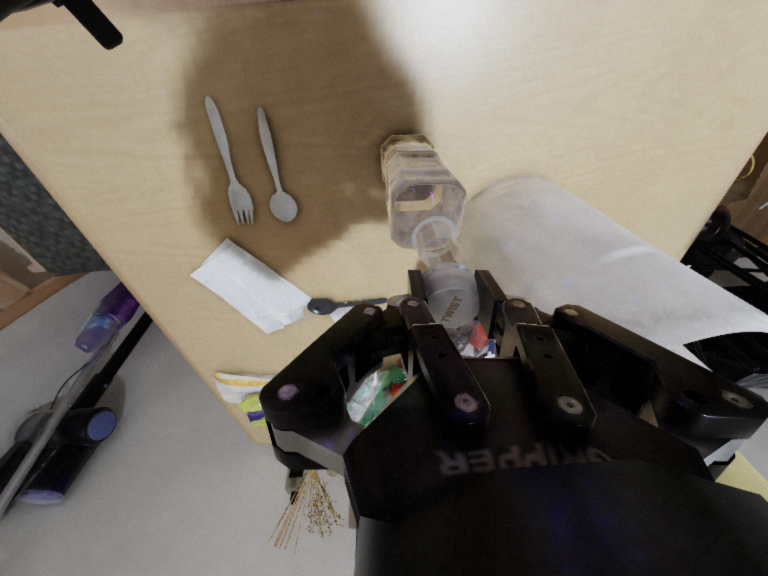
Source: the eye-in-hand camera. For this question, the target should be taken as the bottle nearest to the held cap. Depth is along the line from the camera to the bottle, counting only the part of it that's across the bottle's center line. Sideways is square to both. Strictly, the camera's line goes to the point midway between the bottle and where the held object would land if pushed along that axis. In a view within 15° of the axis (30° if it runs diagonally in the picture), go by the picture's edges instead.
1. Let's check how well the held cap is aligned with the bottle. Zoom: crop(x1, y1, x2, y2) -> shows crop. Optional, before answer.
crop(380, 220, 500, 340)
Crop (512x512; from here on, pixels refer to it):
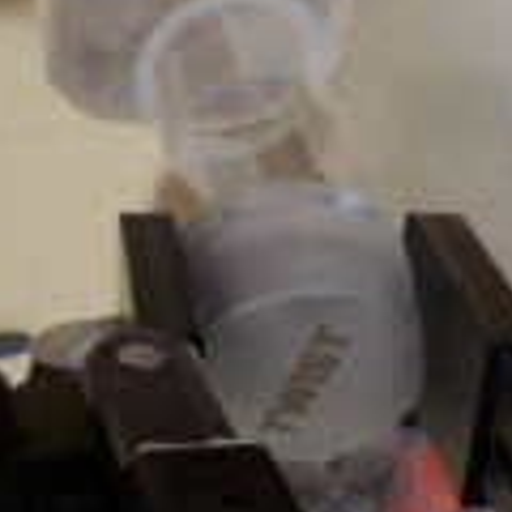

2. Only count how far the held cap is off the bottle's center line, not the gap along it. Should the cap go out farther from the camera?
No

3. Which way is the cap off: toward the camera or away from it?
Away from the camera, 1.6 mm.

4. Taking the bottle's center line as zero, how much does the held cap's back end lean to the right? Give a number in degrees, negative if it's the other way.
-5

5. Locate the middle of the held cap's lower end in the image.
[283, 273]

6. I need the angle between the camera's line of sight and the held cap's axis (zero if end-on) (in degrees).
41°

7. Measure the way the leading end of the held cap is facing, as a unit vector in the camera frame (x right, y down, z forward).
[0.03, -0.65, 0.76]

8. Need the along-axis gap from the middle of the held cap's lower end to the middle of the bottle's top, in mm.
30.0 mm

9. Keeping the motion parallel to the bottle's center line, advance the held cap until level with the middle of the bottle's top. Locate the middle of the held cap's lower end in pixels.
[242, 154]
